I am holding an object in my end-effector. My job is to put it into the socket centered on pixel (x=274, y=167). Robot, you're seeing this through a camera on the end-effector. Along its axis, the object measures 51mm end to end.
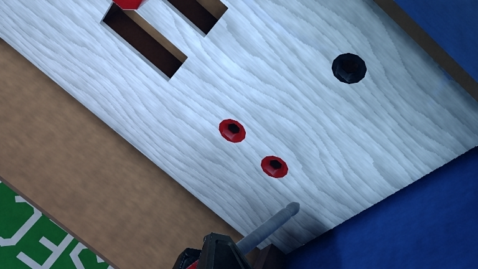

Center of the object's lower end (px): (298, 204)
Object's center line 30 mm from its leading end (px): (245, 245)
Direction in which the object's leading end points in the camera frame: [0.57, -0.27, 0.77]
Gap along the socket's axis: 18 mm
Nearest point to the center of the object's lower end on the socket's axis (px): (258, 200)
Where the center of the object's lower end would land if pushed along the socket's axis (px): (311, 169)
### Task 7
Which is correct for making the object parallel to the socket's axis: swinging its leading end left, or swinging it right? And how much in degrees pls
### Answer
Left, 19°
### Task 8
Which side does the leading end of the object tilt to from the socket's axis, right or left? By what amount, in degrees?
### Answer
Right, 19°
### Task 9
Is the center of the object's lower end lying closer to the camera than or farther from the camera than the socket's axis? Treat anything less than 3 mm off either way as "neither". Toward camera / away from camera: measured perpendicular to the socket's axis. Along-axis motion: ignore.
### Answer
Closer
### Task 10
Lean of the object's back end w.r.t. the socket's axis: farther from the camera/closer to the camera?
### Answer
Closer
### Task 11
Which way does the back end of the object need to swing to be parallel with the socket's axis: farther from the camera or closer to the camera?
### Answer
Farther
